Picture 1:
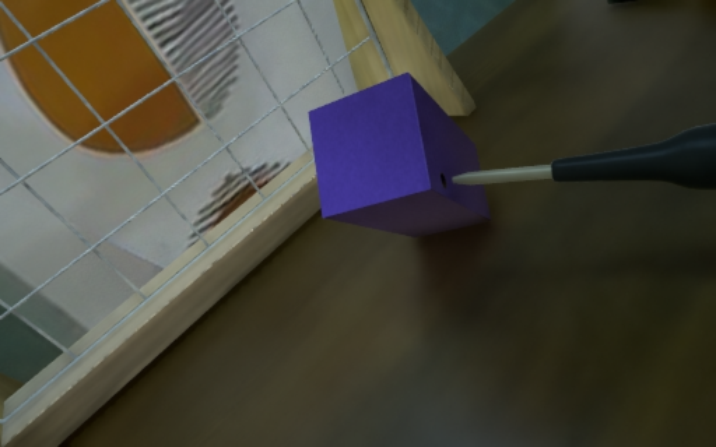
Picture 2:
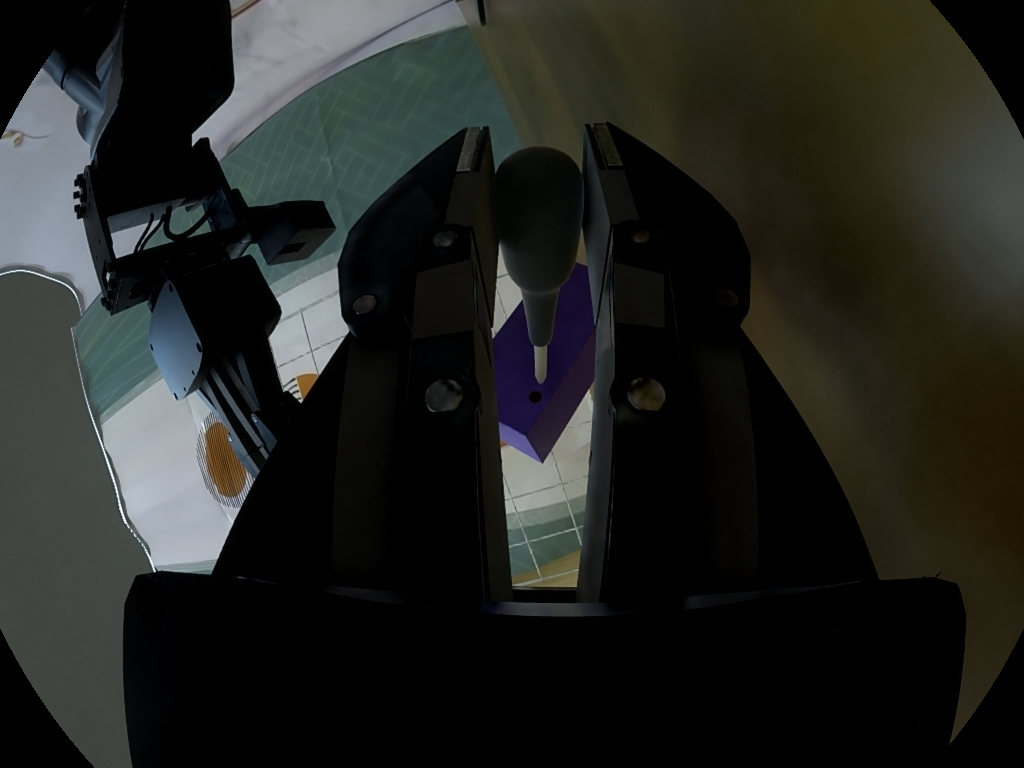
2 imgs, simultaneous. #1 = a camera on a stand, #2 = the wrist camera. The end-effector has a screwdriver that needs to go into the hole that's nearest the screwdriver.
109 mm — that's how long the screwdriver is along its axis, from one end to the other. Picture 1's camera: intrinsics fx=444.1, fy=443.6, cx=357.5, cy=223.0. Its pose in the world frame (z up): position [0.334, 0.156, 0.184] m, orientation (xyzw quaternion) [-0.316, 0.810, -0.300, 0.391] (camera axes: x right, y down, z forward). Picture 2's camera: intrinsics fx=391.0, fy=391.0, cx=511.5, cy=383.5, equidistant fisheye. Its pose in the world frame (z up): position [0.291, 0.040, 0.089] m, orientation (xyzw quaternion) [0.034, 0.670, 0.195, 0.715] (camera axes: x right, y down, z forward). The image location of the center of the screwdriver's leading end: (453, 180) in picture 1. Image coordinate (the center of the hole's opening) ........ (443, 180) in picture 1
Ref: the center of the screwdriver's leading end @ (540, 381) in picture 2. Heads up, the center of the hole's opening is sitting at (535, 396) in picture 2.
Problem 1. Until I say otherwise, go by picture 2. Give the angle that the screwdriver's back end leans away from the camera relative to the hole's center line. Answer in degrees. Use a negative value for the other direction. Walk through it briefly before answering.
Leading end at (540, 381)
50 mm back along its center line: (540, 313)
If it were straight, that would be at (514, 311)
The difference has a component of 10.1 px closer to the camera
At about 2.32 px/mm, that's 10.1 / 2.32 = 4.4 mm
Its back end leans asin(4.4 / 50) = 5° that way, so its leading end points farther from the camera
=> -5
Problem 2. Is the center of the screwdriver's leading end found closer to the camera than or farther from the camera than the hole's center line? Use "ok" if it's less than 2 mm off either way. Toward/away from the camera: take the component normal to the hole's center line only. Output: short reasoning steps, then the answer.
Picture 2: leading end at (540, 381), hole at (535, 396)
Picture 1: leading end at (453, 180), hole at (443, 180)
Let g be the gap along the axis, d the offset away from picture 2's camera, and s the offset to the right in picture 2
s ≈ 4.8 mm
In picture 2 it looks 5.3 mm out along the axis: 0.47 g + 0.88 d - 0.03 s = 5.3
In picture 1 it looks 3.4 mm out along the axis: 0.97 g + 0.2 d + 0.15 s = 3.4
Solving: g = 1.7 mm, d = 5.3 mm
=> Farther
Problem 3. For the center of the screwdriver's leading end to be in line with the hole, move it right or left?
Left
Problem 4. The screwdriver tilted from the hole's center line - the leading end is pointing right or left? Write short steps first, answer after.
Leading end at (540, 381)
50 mm back along its center line: (540, 313)
If it were straight, that would be at (514, 311)
The difference has a component of 23.3 px right
At about 3.02 px/mm, that's 23.3 / 3.02 = 7.7 mm
Its back end leans asin(7.7 / 50) = 9° that way, so its leading end points left
=> Left
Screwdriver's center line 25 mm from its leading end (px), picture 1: (523, 173)
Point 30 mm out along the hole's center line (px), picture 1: (529, 157)
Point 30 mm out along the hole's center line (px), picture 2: (520, 362)
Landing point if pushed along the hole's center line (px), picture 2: (541, 383)
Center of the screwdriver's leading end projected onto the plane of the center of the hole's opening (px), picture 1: (448, 181)
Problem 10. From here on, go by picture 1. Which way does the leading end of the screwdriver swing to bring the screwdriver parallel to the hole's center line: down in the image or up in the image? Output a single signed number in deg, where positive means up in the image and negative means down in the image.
-10
